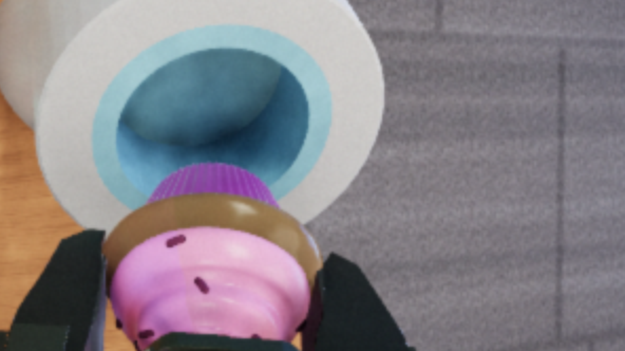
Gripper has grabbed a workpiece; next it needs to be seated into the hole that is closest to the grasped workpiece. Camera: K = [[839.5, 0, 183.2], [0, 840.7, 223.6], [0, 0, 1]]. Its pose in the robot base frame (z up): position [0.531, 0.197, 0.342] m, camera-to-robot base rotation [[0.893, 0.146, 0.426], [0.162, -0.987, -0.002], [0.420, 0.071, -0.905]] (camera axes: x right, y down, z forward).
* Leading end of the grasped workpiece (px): [212, 205]
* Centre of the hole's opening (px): [213, 135]
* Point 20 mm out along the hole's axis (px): [228, 182]
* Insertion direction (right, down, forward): [-0.16, -0.67, 0.73]
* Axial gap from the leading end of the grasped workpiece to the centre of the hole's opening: 23 mm
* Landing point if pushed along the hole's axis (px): [196, 149]
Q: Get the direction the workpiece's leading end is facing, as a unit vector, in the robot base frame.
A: [0.23, 0.71, -0.66]
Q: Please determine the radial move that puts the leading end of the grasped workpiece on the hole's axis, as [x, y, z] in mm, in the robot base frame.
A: [2.5, 4.4, 3.8]
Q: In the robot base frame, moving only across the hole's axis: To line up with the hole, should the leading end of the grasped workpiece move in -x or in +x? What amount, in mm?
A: 2 mm +x
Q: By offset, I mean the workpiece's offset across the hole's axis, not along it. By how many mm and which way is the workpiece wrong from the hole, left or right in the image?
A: 5 mm left
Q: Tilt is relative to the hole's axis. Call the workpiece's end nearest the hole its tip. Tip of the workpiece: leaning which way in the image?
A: Right
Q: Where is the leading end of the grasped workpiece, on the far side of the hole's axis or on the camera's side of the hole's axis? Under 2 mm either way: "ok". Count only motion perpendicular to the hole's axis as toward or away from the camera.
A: Far side
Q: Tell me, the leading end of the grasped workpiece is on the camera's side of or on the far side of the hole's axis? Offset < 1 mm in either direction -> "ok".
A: Far side
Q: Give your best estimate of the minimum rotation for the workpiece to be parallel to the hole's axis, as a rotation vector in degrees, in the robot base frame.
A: [-8, 8, 6]
